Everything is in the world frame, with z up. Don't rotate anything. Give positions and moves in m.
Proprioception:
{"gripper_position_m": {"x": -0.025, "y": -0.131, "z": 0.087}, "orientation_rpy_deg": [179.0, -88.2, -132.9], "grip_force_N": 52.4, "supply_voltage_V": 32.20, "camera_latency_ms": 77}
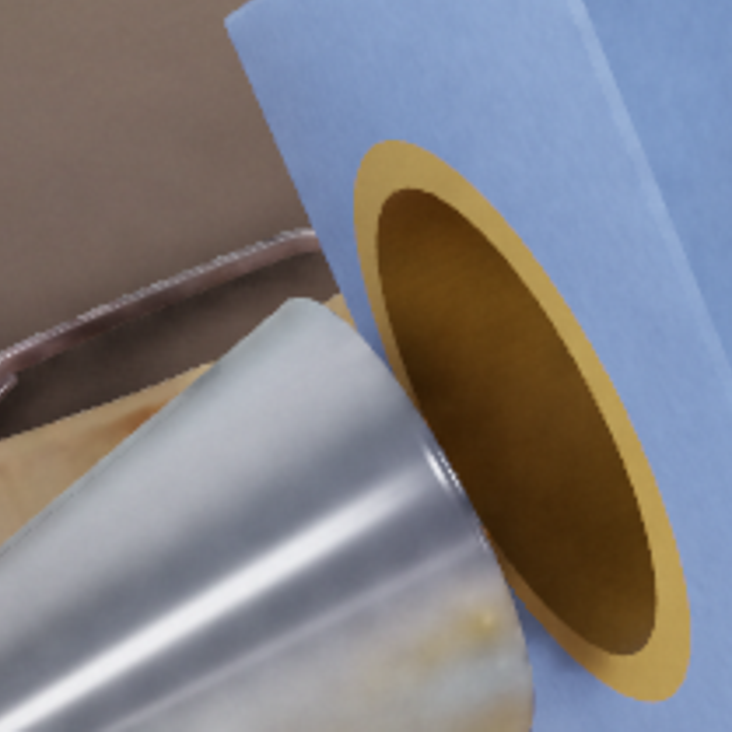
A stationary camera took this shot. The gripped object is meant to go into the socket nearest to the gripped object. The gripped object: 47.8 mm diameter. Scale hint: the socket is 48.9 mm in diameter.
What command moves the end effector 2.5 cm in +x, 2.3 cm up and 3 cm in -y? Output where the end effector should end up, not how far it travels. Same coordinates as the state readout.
{"x": 0.000, "y": -0.161, "z": 0.110}
